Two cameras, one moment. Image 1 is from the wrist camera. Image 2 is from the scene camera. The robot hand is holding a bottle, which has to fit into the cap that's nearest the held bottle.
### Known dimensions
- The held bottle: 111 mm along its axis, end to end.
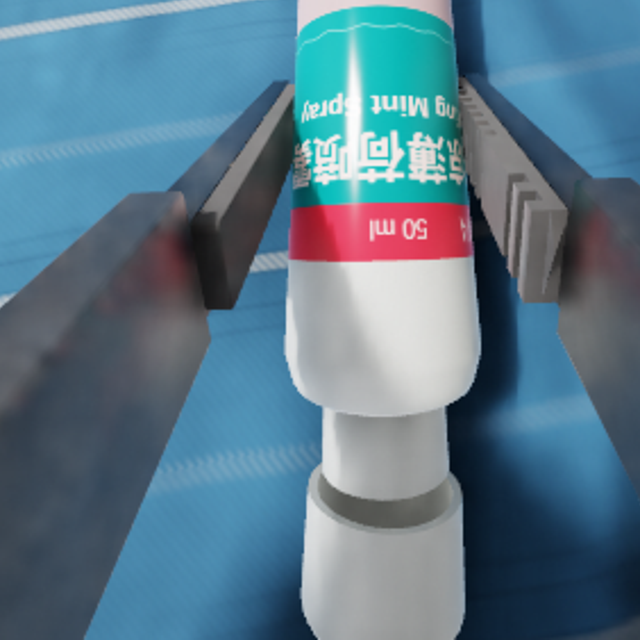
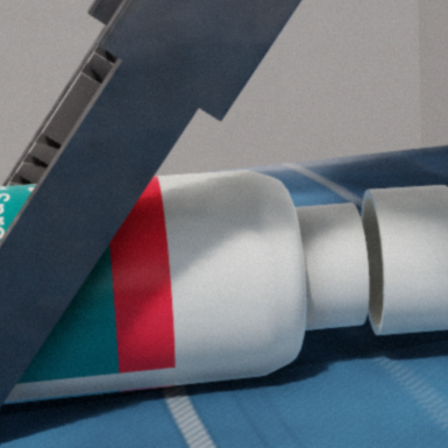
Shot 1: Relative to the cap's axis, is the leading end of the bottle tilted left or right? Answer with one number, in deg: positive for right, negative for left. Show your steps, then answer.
Leading end at (385, 463)
50 mm back along its center line: (378, 158)
If it were straight, that would be at (391, 158)
The difference has a component of 13.3 px left
At about 4.97 px/mm, that's 13.3 / 4.97 = 2.7 mm
Its back end leans asin(2.7 / 50) = 3° that way, so its leading end points right
=> 3
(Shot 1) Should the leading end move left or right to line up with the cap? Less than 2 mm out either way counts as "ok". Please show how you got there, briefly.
Leading end at (385, 463), cap at (384, 483)
Gap along the axis ≈ 2.7 mm
Pushed straight in, it lands at (385, 483)
Its miss has a component of 0.6 px right
Scale that way ≈ 6.19 px/mm
Offset = 0.6 / 6.19 = 0.1 mm
=> ok
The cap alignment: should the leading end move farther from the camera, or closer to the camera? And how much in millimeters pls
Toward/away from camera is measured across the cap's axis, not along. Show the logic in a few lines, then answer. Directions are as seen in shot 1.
Shot 1: leading end at (385, 463), cap at (384, 483)
Shot 2: leading end at (356, 263), cap at (371, 262)
Let g be the gap along the axis, d the offset away from shot 1's camera, and s the offset to the right in shot 1
s ≈ 0.1 mm
In shot 1 it looks 2.5 mm out along the axis: 0.91 g + 0.41 d = 2.5
In shot 2 it looks 0.1 mm across the axis (down is positive): 0.96 d - 0.29 s = 0.1
Solving: g = 2.7 mm, d = 0.1 mm
=> 0.1 mm closer
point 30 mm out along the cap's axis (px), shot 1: (388, 281)
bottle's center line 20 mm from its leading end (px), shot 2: (236, 274)
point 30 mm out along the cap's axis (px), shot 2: (191, 274)
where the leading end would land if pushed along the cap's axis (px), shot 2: (371, 262)
